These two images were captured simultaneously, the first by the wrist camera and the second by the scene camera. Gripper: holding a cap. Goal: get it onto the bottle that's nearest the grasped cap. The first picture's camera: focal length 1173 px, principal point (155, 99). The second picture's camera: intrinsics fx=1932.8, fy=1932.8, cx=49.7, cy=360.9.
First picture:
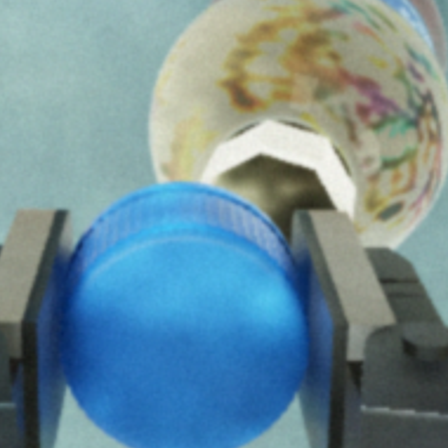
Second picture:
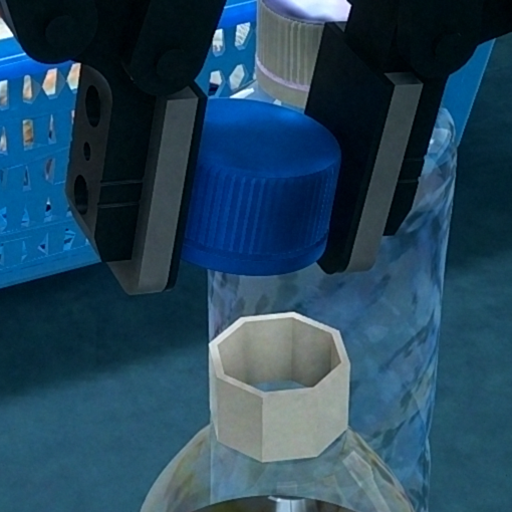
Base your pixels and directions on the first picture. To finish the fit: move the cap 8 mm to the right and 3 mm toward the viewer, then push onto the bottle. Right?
Not yet. Swing the cap's back end 10° to the left and 5° away from the viewer, pivoting on its leading end. Then make that move, and guide it straight on.

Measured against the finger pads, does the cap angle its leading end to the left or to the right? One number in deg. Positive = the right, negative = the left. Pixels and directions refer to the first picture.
-1
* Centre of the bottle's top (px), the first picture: (268, 223)
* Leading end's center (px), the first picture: (181, 293)
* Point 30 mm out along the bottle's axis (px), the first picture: (244, 298)
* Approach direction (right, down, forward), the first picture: [0.19, -0.22, 0.96]
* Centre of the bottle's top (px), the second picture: (278, 353)
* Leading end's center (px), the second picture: (234, 230)
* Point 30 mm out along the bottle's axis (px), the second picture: (279, 211)
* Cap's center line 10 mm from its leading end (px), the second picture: (244, 177)
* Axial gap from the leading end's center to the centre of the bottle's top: 29 mm
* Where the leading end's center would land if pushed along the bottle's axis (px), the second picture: (235, 367)
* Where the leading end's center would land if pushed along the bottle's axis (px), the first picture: (213, 222)
